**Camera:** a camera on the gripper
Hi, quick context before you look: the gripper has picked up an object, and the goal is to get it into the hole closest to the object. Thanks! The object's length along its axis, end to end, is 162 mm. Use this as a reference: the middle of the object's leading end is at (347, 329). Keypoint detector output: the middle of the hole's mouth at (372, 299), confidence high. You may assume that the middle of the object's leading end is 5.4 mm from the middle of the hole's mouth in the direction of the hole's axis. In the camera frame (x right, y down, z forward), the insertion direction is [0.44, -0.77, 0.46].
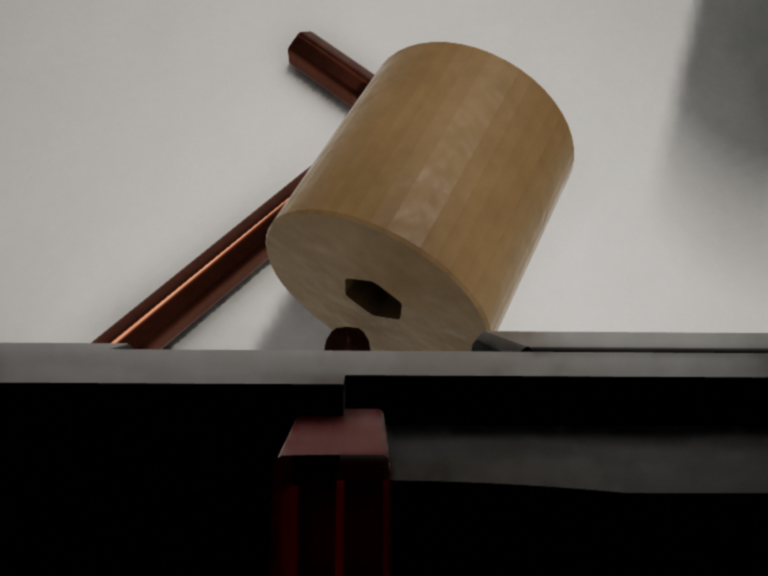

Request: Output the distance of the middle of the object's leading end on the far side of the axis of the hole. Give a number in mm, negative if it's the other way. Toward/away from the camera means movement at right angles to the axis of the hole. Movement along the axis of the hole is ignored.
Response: 4
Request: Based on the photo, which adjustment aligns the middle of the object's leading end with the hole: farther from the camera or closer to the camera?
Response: Closer
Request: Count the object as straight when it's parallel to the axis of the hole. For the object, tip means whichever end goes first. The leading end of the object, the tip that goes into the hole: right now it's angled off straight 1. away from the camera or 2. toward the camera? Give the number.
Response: 2
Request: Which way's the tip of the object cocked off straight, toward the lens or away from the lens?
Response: Toward
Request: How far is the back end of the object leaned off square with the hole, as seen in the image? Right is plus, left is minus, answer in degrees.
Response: 28°
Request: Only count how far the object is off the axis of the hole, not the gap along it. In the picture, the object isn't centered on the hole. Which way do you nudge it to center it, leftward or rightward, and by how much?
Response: Rightward, 1 mm
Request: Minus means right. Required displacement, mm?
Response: -1 mm
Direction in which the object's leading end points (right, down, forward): [0.01, -0.96, 0.26]
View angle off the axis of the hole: 64°
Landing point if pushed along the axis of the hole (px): (362, 304)
